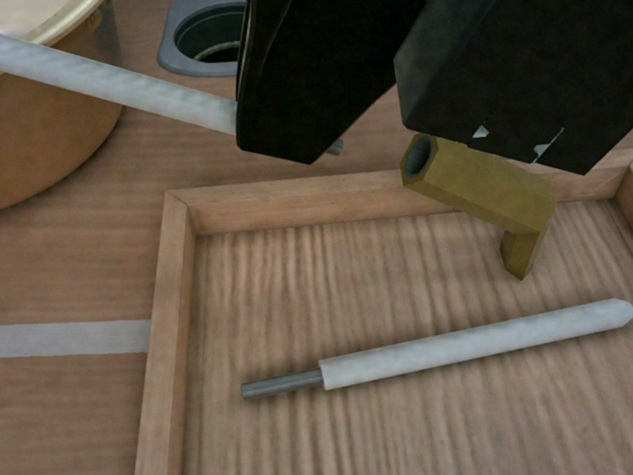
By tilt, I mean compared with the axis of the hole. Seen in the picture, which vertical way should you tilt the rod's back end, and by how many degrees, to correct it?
Up, 7°
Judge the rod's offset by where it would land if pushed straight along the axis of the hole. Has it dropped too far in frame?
Yes
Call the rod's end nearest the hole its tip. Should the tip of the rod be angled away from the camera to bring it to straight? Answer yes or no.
yes
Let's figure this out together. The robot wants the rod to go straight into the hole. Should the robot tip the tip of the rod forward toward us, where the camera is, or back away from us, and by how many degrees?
Back away from us, 6 degrees.
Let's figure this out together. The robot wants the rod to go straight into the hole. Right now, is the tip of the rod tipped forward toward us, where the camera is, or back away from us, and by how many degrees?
Forward toward us, 6 degrees.
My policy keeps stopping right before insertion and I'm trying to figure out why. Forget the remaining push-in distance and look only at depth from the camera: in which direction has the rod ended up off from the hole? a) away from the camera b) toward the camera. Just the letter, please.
a
